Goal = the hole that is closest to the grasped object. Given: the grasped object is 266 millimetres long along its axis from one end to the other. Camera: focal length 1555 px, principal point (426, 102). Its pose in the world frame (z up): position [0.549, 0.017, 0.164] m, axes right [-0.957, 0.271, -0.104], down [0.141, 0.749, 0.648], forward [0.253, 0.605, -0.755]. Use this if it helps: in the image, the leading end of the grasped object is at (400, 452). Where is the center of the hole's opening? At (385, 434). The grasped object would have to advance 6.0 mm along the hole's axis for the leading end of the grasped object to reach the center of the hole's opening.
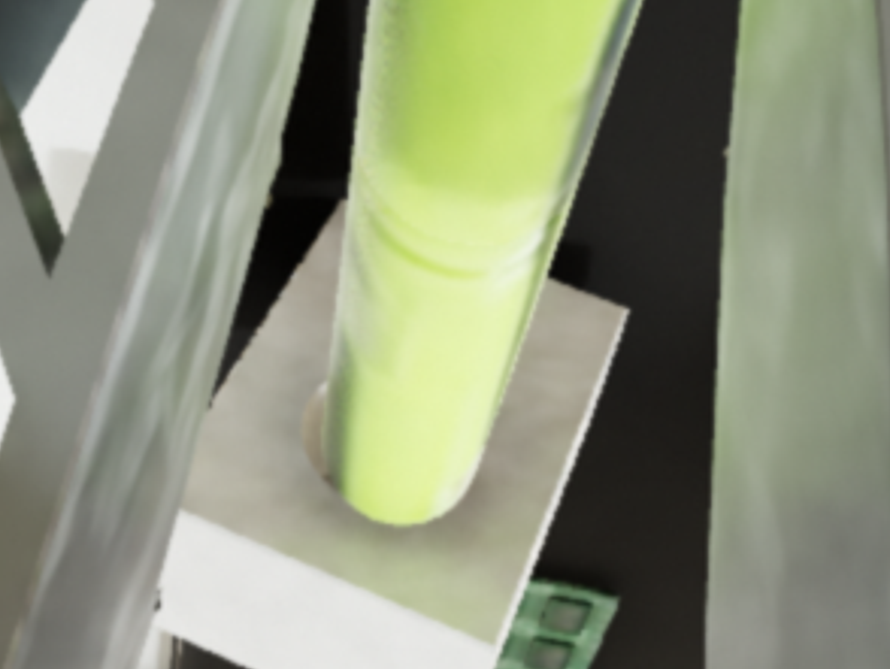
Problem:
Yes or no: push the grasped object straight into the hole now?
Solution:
No. Tilt the grasped object's back end 15.3° away from the camera, pivoting on its leading end. Shift the grasped object 2.3 mm left and 6.5 mm away from the camera. Then slide it straight in.
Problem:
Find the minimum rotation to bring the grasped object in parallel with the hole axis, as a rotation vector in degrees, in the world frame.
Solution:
[14, -6, -1]
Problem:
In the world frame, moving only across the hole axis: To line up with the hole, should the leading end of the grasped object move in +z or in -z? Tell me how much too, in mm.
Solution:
-z, 6.6 mm
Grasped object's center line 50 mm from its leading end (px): (446, 260)
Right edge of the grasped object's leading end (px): (475, 469)
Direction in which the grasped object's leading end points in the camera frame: [-0.10, 0.55, 0.83]
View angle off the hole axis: 36.9°
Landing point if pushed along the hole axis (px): (394, 481)
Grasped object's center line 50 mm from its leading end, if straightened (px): (470, 154)
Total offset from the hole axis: 6.9 mm
